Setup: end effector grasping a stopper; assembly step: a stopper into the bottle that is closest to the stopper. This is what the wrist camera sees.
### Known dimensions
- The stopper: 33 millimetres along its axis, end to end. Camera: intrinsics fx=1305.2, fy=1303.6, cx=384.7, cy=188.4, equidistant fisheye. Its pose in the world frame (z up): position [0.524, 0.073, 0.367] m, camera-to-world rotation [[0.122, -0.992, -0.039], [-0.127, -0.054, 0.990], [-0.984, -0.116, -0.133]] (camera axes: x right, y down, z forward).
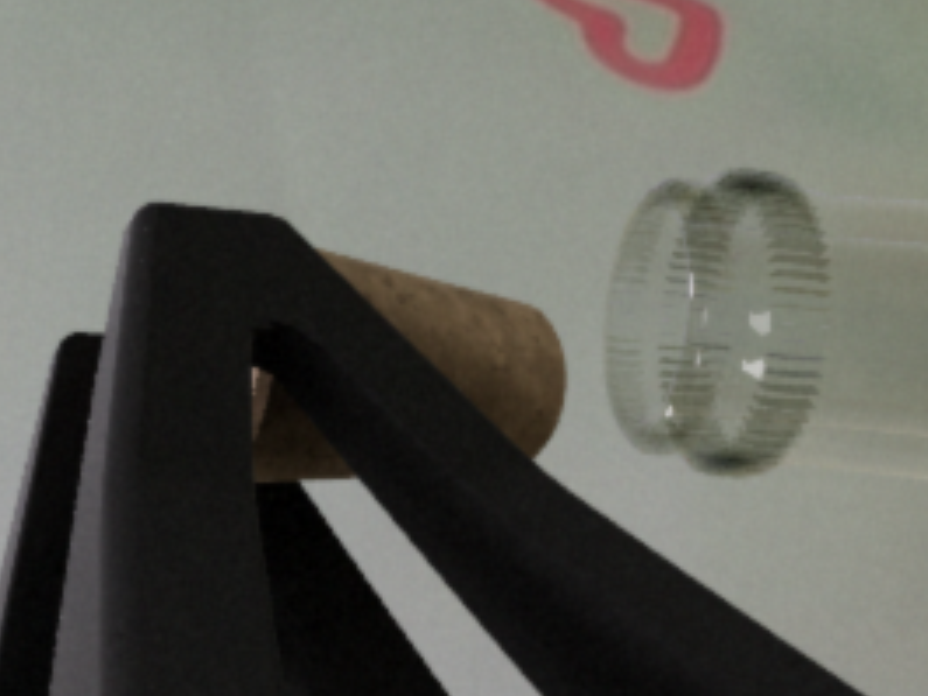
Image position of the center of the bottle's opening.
(643, 314)

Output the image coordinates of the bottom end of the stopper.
(519, 386)

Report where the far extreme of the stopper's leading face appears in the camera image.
(473, 379)

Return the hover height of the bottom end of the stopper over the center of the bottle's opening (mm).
11.8

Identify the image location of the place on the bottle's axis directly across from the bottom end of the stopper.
(531, 303)

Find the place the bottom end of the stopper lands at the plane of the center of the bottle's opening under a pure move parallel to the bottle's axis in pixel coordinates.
(630, 396)

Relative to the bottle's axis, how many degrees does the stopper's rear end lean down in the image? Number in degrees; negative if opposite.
-1

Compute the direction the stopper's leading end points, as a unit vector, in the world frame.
[-0.07, 0.36, -0.93]

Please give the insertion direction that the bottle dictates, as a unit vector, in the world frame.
[0.00, 0.00, -1.00]

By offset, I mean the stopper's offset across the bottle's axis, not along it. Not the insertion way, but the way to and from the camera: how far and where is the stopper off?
1.6 mm too far from the camera

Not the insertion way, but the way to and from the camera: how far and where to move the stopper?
1.6 mm closer to the camera

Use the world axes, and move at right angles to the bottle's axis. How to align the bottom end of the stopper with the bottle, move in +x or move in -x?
+x

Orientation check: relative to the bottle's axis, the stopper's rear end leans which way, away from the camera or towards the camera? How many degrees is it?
21 deg towards

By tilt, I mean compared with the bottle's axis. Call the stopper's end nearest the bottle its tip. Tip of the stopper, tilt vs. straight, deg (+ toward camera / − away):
-21°

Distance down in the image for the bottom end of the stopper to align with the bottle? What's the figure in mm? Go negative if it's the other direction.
-8.4

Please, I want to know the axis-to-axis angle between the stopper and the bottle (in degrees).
21
